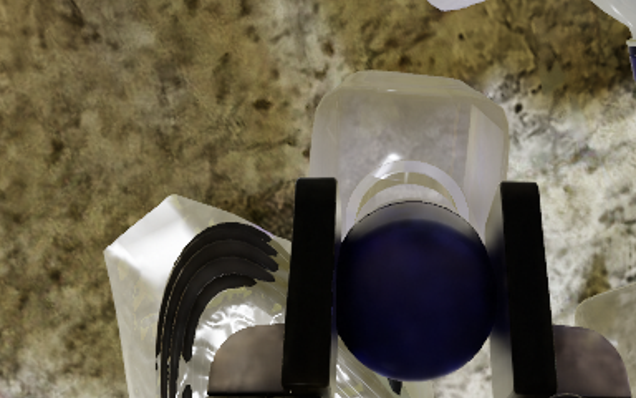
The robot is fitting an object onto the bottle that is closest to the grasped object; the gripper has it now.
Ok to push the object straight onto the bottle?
Yes. It's lined up and straight, so slide it straight on.
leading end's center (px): [411, 271]
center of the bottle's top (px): [408, 240]
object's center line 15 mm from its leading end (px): [413, 301]
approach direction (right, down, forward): [0.00, -0.16, 0.99]
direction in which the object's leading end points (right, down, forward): [0.00, -0.17, 0.99]
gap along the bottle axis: 20.6 mm
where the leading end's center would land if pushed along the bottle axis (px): [409, 241]
